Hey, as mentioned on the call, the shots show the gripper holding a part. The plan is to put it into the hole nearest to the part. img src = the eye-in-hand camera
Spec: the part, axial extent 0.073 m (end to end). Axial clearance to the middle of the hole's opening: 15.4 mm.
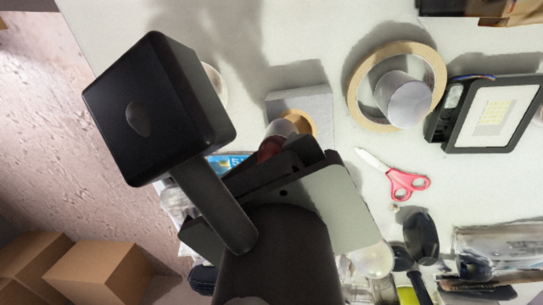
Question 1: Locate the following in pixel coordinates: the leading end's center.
(282, 139)

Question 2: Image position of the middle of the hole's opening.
(295, 133)

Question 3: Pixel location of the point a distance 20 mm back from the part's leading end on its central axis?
(281, 144)

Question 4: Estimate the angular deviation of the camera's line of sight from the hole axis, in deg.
27.1°

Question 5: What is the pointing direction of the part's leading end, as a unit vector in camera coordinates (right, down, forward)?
[0.12, -0.36, 0.93]

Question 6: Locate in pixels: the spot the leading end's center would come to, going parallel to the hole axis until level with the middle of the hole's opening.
(284, 133)

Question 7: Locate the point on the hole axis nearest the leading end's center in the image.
(294, 139)

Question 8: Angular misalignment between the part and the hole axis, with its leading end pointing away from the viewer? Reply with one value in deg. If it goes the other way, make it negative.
+11.2

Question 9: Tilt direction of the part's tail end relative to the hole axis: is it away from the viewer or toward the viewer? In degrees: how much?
Toward, 11.2°
